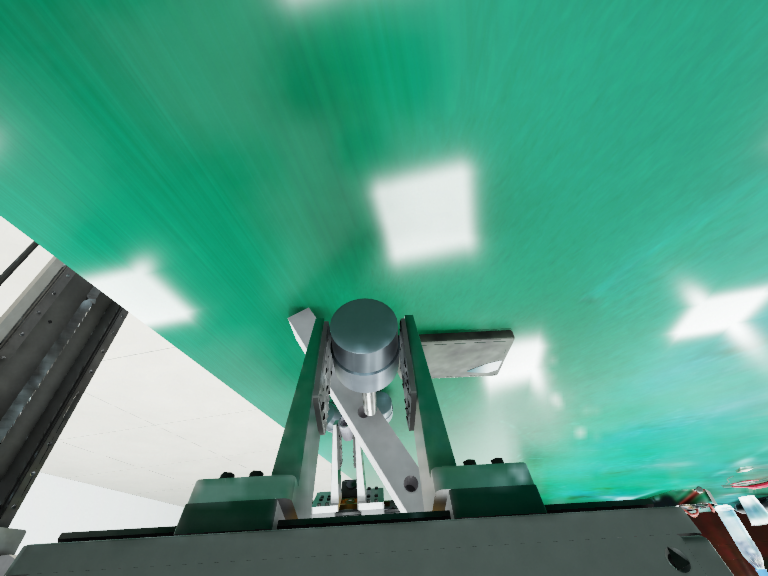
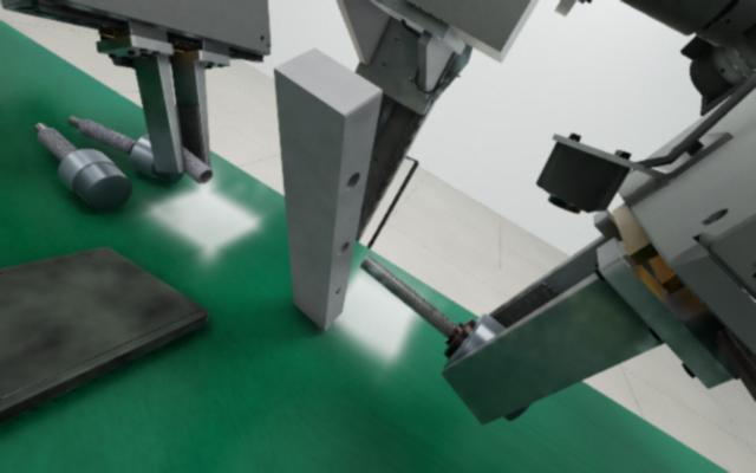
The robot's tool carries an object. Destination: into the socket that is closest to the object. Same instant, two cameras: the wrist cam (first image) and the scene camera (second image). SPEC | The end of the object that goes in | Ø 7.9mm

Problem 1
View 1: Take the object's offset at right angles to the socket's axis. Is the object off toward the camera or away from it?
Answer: toward
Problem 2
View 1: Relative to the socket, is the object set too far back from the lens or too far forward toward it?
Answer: Too far forward toward the lens, 6 mm.
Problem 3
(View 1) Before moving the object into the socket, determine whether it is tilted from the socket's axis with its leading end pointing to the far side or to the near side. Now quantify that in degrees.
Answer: 0°
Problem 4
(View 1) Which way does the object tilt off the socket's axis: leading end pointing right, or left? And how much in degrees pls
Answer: 1° left
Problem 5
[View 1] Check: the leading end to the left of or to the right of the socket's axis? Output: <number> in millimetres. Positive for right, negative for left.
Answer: 4
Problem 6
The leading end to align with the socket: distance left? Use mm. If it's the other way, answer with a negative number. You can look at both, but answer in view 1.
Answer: 4
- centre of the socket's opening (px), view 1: (364, 411)
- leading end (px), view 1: (370, 409)
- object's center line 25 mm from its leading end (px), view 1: (369, 392)
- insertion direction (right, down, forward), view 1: [0.02, 0.66, 0.75]
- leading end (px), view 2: (365, 261)
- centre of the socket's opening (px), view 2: (343, 248)
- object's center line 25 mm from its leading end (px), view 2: (405, 293)
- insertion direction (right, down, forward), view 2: [-0.77, -0.58, 0.25]
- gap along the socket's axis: 15 mm
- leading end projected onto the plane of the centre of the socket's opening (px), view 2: (342, 243)
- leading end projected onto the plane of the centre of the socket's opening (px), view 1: (371, 418)
